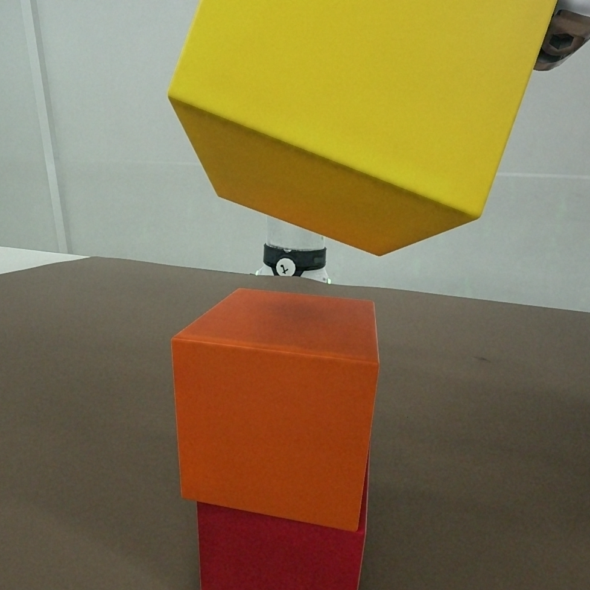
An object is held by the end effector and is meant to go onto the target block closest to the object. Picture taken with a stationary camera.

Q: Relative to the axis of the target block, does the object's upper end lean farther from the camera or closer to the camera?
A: Farther
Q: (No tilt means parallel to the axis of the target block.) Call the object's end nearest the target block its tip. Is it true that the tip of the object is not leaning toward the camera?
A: No
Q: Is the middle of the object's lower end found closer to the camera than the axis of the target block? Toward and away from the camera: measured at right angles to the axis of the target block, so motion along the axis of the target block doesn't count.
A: Yes
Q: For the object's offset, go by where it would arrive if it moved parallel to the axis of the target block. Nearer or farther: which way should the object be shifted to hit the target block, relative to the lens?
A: Farther
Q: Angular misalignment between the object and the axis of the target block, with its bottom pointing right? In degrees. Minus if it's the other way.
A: -16
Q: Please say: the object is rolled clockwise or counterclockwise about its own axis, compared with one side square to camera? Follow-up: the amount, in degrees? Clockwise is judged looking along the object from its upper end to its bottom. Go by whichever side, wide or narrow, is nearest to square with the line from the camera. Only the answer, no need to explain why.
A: 1° counterclockwise
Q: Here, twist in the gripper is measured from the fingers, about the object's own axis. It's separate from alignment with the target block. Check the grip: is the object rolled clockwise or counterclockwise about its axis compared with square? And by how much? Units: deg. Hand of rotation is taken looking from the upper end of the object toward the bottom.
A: 5° counterclockwise
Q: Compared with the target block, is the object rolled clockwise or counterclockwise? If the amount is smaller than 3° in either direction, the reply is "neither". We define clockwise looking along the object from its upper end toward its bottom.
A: Counterclockwise
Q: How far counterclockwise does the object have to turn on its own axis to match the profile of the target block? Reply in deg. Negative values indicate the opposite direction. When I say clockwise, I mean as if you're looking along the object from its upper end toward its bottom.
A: -11
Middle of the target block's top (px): (290, 315)
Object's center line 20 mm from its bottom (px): (341, 115)
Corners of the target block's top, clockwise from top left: (167, 337), (237, 286), (375, 300), (381, 364)
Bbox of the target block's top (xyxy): [167, 286, 381, 364]
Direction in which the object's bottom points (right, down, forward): [-0.33, 0.94, 0.00]
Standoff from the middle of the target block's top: 31.8 mm
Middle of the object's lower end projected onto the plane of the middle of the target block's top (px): (301, 344)
